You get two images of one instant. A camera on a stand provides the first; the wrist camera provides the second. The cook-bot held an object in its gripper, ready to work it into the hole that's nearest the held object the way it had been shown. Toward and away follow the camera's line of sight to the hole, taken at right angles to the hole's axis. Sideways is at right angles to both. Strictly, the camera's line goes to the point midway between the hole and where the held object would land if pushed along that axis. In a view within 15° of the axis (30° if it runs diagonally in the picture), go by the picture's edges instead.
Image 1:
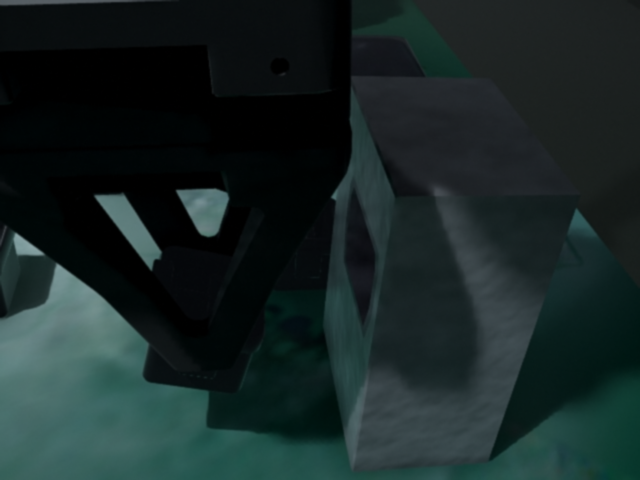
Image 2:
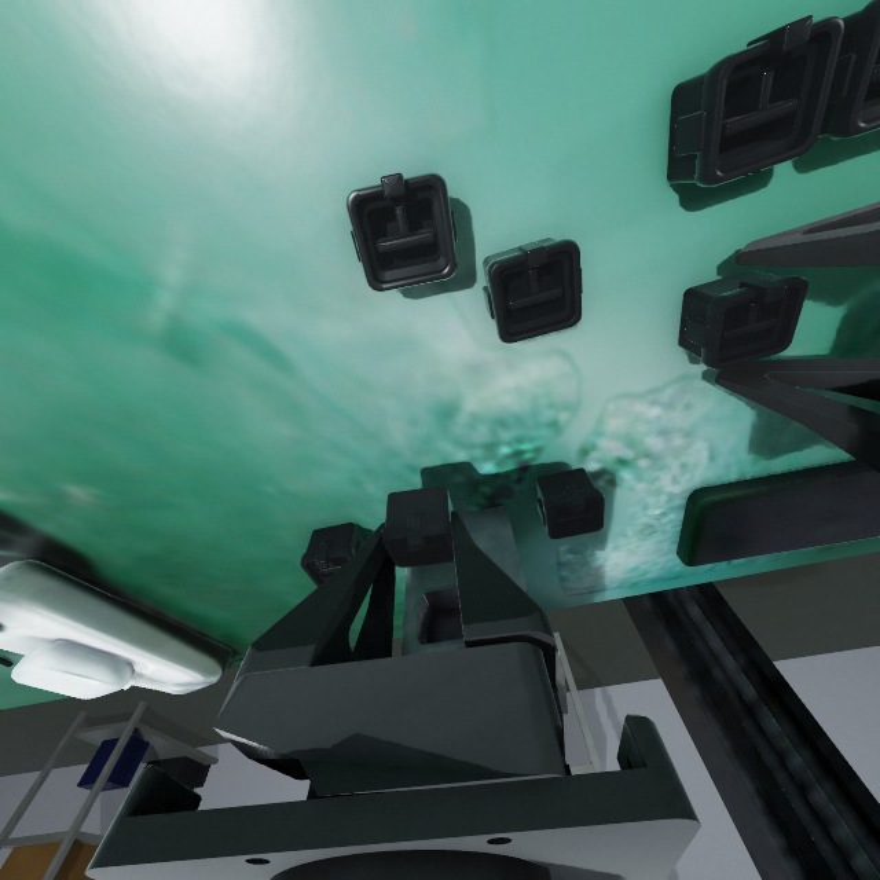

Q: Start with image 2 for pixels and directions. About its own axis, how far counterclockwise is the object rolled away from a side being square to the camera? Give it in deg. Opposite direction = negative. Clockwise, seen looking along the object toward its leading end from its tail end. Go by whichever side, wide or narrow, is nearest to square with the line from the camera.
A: -21

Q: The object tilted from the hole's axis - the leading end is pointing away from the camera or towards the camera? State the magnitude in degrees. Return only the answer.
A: 13 degrees away

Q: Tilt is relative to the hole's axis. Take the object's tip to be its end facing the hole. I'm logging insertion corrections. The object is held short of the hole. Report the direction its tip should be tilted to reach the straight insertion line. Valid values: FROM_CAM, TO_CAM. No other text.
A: TO_CAM

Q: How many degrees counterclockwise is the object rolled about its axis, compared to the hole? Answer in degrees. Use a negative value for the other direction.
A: -2

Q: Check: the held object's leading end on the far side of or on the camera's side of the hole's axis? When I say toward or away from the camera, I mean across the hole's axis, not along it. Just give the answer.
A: far side

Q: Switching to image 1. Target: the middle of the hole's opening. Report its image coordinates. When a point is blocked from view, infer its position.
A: (358, 256)

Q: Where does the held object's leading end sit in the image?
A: (256, 328)

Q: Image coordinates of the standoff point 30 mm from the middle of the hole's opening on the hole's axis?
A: (243, 258)

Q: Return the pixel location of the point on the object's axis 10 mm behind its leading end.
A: (219, 322)

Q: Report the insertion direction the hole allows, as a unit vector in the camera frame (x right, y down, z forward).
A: [0.99, -0.02, 0.15]

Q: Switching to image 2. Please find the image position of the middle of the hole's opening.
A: (451, 612)

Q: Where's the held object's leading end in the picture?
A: (428, 542)

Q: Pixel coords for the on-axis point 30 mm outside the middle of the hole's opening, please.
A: (435, 576)

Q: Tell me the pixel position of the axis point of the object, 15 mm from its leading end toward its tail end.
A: (421, 527)

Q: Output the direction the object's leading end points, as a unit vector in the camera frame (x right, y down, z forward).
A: [0.17, 0.66, 0.73]

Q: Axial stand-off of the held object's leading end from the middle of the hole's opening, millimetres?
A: 26.5 mm

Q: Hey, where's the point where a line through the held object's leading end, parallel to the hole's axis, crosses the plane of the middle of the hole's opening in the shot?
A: (441, 574)

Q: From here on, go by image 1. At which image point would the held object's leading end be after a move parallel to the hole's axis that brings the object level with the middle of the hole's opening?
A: (353, 324)

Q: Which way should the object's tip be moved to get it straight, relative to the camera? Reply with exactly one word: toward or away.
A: toward

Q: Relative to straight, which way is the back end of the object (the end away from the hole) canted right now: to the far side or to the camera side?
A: Camera side

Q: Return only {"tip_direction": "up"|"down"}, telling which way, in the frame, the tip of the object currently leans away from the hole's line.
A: {"tip_direction": "down"}

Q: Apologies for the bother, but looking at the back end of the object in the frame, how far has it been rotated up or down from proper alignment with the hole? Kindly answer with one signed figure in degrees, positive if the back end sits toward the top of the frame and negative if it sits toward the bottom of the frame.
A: +11°
